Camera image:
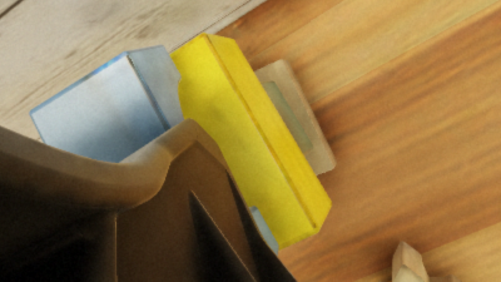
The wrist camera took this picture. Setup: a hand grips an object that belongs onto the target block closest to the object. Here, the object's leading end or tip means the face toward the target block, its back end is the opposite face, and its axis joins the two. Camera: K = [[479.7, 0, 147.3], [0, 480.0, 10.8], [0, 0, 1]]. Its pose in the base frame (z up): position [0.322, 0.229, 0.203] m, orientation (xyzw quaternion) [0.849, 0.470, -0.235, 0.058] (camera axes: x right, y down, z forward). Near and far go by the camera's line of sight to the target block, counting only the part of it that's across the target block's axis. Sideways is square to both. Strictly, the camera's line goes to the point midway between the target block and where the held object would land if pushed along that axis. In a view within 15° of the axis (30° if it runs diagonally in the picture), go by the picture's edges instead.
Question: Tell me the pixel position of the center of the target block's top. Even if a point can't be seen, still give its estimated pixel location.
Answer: (213, 148)

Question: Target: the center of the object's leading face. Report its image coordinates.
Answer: (174, 164)

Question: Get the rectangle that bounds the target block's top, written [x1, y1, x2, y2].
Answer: [126, 29, 322, 277]

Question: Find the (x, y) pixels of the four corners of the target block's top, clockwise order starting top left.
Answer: (126, 80), (203, 29), (322, 233), (224, 277)

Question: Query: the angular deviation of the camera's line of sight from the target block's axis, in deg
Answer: 21°

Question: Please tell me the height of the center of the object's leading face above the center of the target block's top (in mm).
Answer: 6 mm

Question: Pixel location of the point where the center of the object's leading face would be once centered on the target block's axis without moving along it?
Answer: (205, 151)

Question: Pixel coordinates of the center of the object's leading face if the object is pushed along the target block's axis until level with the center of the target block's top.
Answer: (183, 161)

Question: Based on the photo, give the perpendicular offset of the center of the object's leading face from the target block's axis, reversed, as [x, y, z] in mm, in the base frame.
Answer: [1.1, 10.1, 0.0]

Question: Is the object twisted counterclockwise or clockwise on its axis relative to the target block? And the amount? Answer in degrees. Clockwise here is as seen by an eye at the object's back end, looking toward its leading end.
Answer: clockwise, 2°

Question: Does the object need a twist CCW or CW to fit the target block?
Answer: It needs a 2° twist CCW.

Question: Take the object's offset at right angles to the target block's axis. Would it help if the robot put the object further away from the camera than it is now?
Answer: No

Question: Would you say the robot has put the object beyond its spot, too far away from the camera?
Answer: Yes

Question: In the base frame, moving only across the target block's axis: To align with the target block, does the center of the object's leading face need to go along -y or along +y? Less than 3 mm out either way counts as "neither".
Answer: +y

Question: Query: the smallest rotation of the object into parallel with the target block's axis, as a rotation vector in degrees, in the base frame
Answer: [3, -10, 0]

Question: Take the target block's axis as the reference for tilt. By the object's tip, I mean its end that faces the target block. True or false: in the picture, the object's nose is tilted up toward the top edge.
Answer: True

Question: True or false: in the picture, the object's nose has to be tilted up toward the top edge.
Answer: False

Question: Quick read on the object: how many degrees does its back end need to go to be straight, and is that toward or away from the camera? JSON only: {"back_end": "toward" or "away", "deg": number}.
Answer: {"back_end": "away", "deg": 5}

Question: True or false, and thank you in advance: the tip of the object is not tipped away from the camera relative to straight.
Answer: False
